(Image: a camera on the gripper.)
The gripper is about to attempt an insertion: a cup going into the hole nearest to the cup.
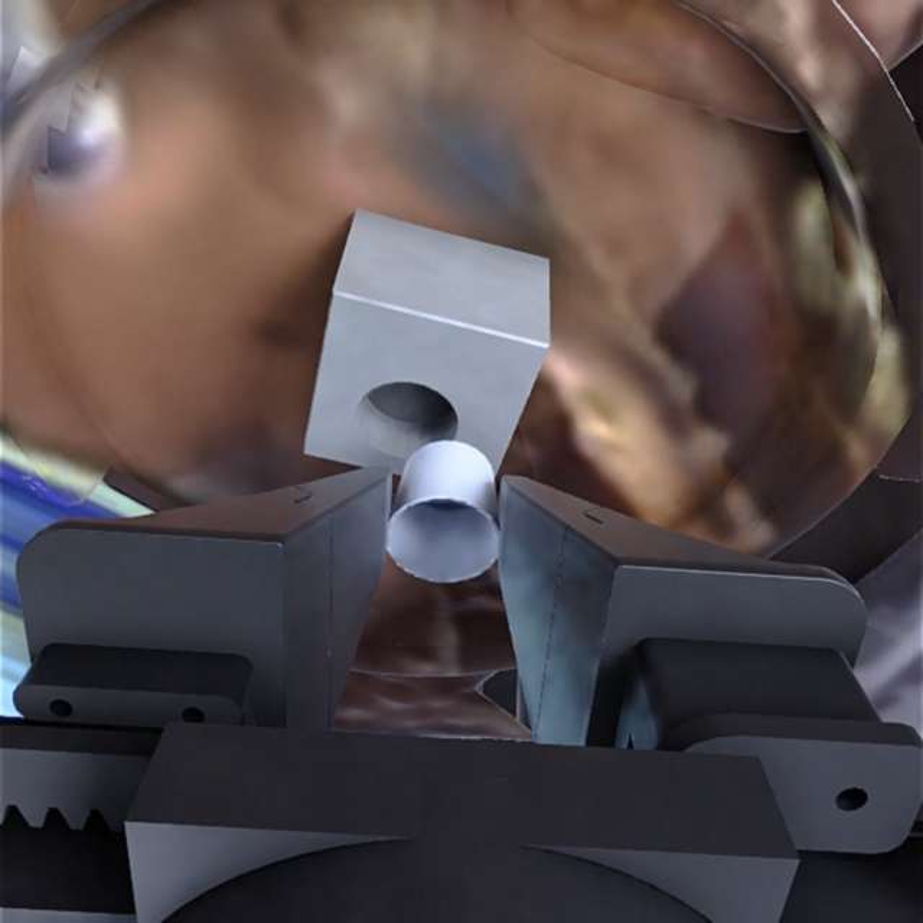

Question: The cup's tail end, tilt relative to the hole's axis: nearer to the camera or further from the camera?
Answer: Nearer

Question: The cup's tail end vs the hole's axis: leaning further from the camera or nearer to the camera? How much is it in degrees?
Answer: Nearer, 7°

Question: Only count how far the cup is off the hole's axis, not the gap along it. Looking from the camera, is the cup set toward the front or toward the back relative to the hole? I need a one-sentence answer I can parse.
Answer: It is set toward the back.

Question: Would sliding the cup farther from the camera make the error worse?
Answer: Yes

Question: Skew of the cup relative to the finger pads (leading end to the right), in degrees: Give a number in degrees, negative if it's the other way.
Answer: +2
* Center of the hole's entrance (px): (406, 421)
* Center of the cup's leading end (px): (448, 475)
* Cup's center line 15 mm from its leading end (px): (444, 525)
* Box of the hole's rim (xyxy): [355, 381, 458, 458]
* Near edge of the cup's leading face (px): (454, 439)
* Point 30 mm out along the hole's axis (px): (389, 528)
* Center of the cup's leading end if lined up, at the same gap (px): (399, 466)
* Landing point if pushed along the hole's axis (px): (453, 430)
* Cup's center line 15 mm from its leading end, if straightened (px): (443, 531)
